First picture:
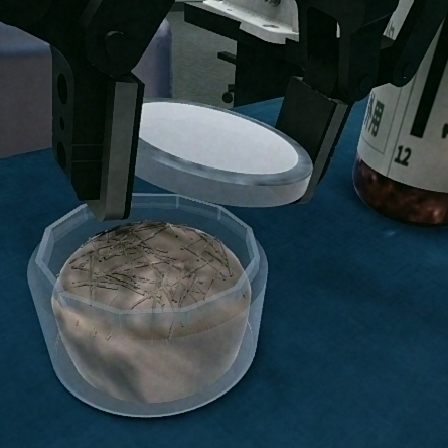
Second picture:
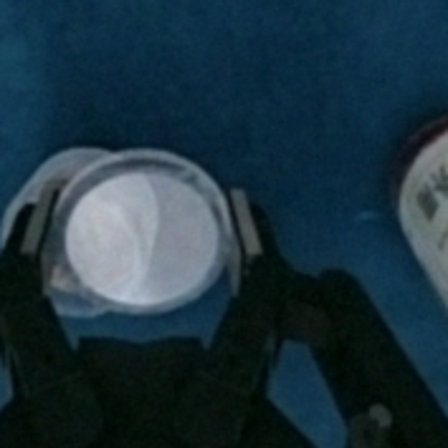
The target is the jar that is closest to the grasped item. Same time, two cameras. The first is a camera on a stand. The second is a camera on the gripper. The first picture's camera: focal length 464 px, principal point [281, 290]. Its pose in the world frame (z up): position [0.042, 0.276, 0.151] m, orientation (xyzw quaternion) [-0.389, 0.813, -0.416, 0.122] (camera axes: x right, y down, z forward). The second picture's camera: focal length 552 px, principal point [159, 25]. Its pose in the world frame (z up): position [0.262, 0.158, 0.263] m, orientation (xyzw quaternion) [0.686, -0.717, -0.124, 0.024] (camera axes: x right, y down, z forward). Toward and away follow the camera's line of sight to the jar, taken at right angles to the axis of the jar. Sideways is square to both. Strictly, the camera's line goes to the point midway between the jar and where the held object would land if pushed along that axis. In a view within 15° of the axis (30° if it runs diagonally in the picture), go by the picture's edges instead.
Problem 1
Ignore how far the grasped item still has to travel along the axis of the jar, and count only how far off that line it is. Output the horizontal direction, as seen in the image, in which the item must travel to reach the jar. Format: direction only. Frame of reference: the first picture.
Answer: left
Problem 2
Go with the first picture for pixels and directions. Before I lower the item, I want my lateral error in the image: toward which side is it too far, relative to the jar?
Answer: The right.
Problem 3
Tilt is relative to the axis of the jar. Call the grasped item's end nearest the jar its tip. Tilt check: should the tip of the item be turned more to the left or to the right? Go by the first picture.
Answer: right
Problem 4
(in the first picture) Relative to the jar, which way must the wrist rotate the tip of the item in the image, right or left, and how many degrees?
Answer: Right, 9.2 degrees
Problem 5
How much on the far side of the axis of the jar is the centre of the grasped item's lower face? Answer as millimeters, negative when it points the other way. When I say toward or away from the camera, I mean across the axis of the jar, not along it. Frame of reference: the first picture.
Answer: +32.8
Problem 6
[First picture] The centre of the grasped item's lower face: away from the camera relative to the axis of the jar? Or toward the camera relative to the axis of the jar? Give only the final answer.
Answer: away
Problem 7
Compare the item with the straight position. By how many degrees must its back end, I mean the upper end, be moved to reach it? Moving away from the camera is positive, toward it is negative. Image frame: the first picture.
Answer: -2.5°
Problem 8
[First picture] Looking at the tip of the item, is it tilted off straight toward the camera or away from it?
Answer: Toward
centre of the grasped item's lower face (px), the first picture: [210, 157]
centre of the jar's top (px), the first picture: [153, 243]
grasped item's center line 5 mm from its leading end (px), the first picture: [214, 141]
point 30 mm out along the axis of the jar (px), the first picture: [147, 128]
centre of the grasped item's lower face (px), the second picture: [141, 228]
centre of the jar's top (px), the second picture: [69, 256]
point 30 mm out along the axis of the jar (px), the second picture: [43, 311]
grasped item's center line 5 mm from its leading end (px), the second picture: [141, 237]
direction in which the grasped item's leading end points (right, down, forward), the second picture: [-0.02, -0.25, 0.97]
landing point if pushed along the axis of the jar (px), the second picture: [146, 213]
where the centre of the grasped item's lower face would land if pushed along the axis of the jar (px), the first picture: [209, 186]
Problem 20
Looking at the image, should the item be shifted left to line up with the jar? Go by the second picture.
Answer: Yes
